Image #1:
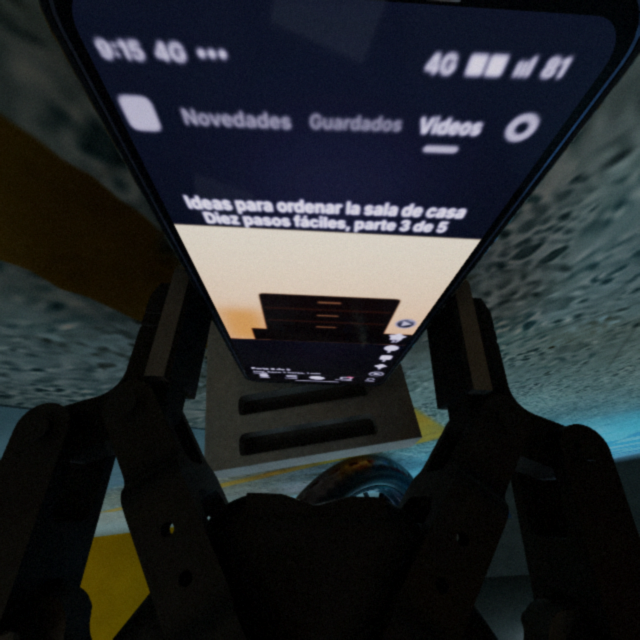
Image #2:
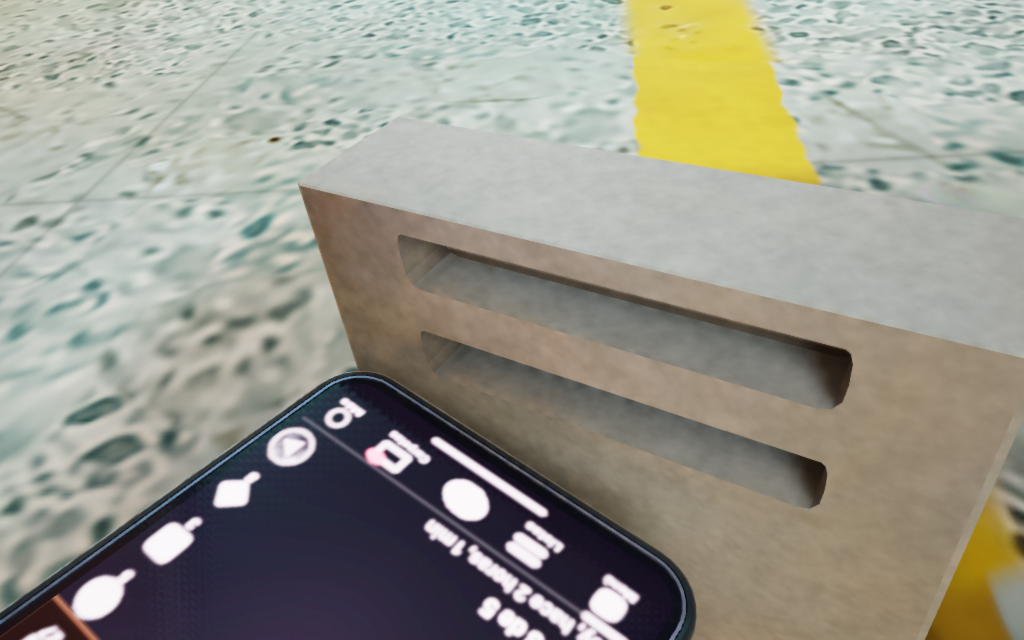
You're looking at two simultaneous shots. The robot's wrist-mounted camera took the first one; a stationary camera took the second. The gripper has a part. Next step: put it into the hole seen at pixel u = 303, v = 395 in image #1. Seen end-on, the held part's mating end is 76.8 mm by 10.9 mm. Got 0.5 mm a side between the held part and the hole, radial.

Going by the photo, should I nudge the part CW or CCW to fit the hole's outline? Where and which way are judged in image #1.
Nudge it 10° CCW.
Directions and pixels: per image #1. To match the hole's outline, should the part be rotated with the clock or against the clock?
against
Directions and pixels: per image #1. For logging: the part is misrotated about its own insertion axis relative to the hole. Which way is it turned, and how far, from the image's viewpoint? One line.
clockwise 10 degrees
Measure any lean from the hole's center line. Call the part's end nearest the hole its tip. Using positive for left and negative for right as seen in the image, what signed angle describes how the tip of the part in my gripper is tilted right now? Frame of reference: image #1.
5°
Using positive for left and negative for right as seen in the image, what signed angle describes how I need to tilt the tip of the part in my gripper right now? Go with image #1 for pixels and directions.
-5°
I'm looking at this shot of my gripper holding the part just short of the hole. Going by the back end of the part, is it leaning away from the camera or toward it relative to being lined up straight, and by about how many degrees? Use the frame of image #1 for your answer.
Toward the camera, 5°
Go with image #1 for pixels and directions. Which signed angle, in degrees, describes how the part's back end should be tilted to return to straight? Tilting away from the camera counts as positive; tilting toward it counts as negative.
+5°
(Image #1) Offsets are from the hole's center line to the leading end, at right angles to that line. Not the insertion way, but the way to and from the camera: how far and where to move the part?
4.4 mm closer to the camera
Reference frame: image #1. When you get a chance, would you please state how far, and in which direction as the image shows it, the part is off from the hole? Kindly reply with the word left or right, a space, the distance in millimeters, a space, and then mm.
right 8.9 mm
